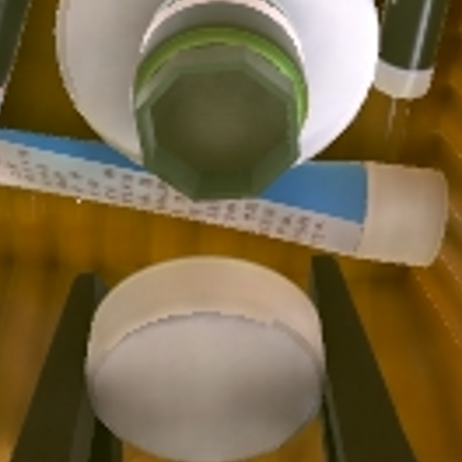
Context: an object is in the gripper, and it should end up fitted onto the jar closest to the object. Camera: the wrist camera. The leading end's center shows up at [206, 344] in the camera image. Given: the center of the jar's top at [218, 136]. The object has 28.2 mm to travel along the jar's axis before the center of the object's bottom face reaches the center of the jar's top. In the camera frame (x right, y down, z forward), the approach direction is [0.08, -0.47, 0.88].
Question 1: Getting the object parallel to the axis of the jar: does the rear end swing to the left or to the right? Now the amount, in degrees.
Left, 2°
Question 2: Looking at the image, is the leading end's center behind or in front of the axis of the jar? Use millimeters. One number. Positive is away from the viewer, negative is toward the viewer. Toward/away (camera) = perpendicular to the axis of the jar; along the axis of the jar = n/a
17
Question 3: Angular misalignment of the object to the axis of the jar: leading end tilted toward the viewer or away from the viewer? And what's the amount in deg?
Away, 2°
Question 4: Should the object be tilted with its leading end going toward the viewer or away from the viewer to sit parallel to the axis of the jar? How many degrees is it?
Toward, 2°
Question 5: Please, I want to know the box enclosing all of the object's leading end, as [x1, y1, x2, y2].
[91, 251, 321, 420]
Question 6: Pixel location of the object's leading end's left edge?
[89, 338]
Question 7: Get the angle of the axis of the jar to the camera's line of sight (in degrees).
31°
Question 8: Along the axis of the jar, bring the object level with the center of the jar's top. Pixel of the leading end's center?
[214, 222]
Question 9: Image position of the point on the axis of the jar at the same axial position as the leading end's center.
[211, 252]
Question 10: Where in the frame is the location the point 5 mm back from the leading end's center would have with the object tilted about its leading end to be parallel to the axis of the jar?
[204, 370]
